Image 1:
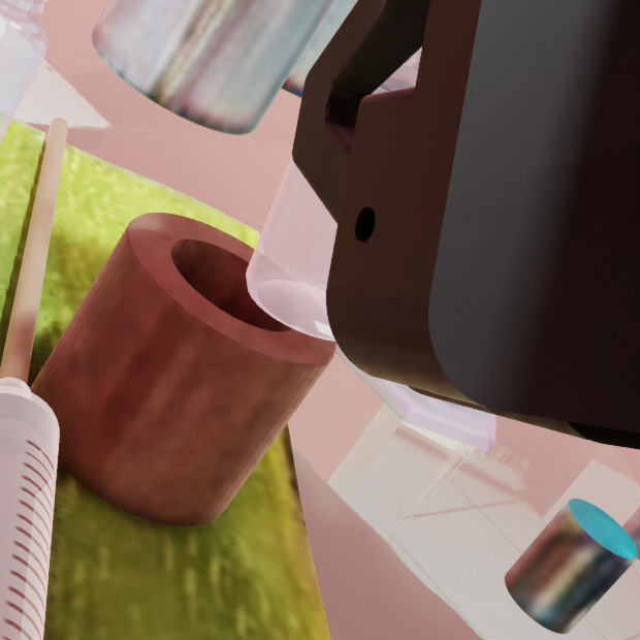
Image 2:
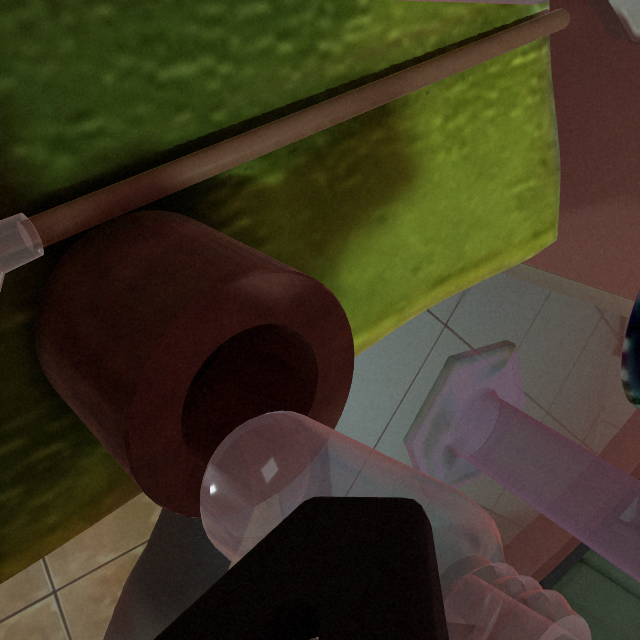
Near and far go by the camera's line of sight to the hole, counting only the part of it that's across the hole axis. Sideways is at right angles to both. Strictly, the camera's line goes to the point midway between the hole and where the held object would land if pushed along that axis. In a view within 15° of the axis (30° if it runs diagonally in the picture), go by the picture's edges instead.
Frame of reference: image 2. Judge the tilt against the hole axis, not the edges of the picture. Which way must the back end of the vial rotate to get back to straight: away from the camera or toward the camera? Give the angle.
Away from the camera, 9.7°
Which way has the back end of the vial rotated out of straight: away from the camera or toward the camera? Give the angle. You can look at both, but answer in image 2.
Toward the camera, 9.7°
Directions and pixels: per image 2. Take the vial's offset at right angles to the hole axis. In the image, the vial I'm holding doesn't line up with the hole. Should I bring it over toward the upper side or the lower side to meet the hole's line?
upper
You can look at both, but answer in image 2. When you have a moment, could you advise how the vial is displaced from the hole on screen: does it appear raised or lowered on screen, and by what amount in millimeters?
Lowered, 8.4 mm
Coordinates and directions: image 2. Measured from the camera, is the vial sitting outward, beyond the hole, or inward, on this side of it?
Outward
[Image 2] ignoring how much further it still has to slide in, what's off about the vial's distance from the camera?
it's too far
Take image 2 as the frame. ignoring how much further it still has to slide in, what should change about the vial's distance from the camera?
make it closer
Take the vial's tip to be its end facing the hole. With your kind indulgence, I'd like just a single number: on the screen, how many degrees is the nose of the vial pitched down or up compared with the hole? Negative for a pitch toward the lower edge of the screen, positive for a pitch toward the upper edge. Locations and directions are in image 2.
-5.4°
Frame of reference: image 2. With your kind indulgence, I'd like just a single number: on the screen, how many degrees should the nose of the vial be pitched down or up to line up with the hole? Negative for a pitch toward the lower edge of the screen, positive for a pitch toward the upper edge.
+5.4°
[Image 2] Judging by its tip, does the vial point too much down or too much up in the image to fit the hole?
down
